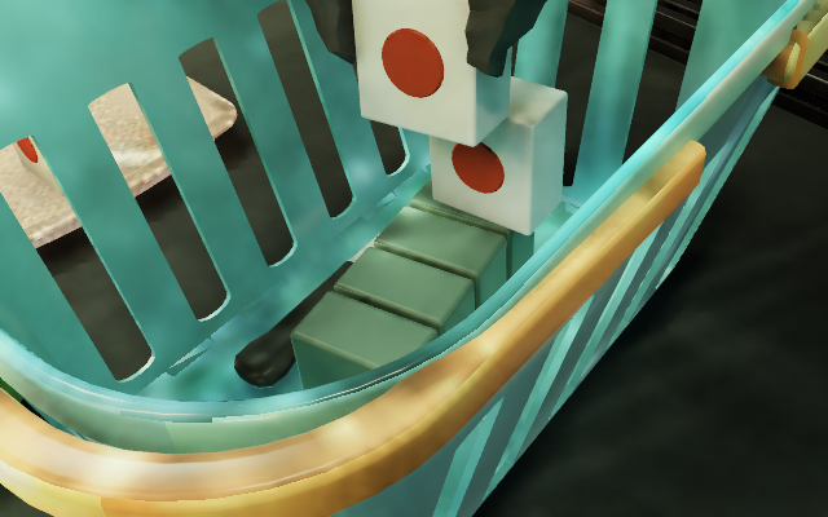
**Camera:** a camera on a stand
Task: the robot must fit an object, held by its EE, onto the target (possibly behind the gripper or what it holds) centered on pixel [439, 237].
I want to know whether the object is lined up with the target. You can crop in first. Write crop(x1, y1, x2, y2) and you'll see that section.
crop(250, 0, 630, 380)
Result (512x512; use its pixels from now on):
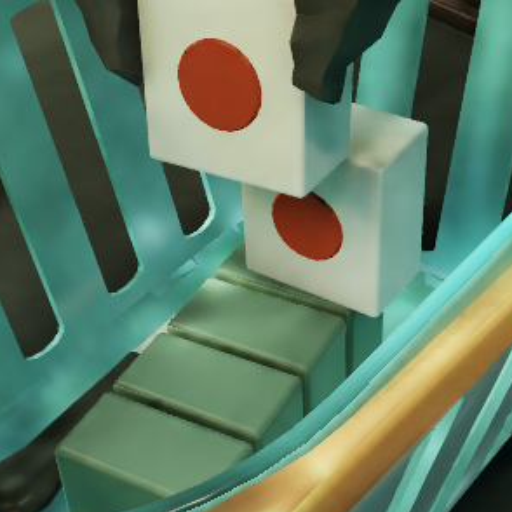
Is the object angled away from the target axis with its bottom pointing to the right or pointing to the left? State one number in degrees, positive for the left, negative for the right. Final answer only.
2
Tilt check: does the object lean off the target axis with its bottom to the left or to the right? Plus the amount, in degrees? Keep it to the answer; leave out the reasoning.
Left, 2 deg
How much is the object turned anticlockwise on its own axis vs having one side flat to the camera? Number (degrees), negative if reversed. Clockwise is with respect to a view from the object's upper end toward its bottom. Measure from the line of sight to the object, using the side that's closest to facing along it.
-31
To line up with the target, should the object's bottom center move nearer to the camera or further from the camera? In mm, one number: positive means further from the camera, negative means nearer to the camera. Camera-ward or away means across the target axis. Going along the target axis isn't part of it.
-1.9
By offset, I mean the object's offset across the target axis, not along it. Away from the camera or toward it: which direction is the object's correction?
Toward the camera.
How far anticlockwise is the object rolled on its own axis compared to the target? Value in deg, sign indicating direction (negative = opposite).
-1
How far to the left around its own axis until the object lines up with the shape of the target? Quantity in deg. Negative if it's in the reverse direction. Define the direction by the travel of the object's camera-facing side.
-1
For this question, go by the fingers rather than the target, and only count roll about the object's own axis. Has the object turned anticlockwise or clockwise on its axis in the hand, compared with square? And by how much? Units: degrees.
0 deg
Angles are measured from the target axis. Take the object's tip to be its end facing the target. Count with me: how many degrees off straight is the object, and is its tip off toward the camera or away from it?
4 degrees, toward the camera.
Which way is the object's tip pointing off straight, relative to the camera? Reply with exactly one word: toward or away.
toward
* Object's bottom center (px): (249, 157)
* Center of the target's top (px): (255, 320)
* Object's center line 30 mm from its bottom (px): (246, 11)
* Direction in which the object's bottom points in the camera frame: [0.03, 0.79, 0.61]
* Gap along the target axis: 40.8 mm
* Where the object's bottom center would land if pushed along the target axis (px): (258, 314)
